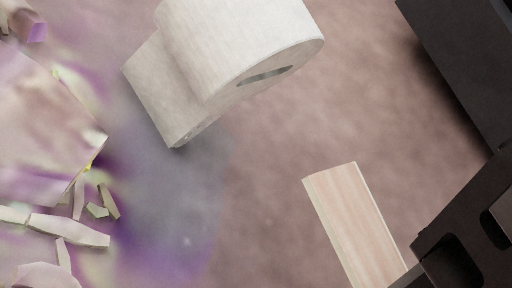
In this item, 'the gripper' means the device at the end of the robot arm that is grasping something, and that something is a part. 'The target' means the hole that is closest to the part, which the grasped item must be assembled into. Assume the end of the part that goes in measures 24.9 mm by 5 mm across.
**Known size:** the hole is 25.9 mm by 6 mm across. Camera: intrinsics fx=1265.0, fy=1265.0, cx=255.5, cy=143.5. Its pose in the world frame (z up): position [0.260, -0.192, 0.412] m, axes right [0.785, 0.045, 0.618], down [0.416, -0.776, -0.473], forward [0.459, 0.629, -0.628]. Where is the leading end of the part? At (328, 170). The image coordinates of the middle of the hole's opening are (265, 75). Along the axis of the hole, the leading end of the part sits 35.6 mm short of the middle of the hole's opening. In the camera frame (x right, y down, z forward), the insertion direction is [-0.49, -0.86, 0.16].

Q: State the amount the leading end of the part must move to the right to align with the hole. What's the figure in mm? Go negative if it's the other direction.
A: -2.2
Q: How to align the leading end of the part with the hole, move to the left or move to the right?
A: Left
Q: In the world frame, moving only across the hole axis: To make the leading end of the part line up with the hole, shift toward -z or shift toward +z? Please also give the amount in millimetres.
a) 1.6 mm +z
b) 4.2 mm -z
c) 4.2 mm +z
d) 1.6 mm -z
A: b
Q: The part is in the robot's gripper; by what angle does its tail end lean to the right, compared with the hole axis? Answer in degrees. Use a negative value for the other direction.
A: -5
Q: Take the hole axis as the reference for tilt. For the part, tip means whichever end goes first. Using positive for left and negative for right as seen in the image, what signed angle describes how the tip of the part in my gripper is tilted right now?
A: -5°
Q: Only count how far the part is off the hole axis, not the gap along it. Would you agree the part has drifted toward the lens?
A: Yes
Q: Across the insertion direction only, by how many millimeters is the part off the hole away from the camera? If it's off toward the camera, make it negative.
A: -4.0 mm
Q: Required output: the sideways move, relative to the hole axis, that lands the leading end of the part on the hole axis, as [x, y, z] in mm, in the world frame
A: [1.4, 1.3, -4.2]
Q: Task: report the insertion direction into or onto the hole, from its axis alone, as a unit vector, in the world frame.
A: [-0.67, 0.74, 0.00]
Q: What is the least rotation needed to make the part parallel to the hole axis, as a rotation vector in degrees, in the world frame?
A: [-3, -2, 3]
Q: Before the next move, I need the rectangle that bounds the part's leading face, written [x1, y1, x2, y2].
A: [302, 161, 354, 179]
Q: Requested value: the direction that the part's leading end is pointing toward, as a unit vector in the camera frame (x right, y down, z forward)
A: [-0.42, -0.89, 0.16]
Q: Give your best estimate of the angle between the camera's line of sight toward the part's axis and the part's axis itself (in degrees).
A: 83
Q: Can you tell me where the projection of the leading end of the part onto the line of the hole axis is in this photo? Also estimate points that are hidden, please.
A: (323, 175)
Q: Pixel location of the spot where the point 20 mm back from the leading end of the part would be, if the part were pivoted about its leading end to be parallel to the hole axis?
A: (362, 228)
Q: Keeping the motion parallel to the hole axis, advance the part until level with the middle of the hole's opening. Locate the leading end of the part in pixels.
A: (270, 69)
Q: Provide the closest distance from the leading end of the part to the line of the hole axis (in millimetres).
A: 4.6
